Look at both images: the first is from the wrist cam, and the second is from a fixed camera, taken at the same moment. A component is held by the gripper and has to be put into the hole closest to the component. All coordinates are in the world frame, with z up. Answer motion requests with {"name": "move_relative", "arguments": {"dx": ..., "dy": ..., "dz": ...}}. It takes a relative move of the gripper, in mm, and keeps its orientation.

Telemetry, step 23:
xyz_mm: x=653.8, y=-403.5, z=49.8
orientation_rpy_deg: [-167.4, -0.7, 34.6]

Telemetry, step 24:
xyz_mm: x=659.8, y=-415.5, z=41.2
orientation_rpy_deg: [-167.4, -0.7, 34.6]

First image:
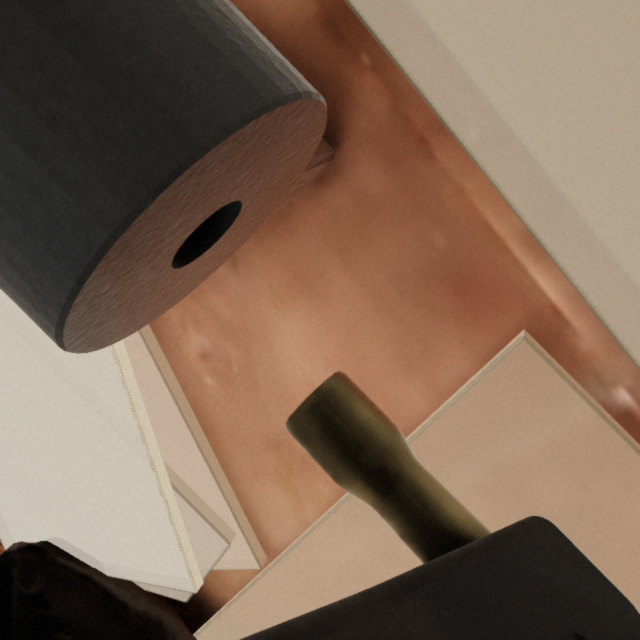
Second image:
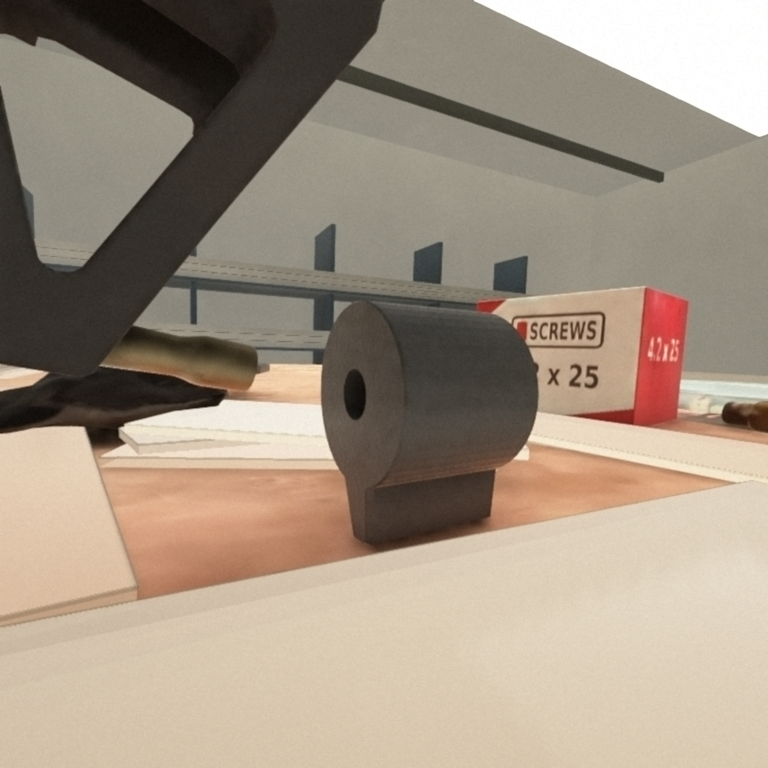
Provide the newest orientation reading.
[-167.4, -0.7, 34.6]

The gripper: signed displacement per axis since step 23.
x=6.0, y=-12.0, z=-8.6
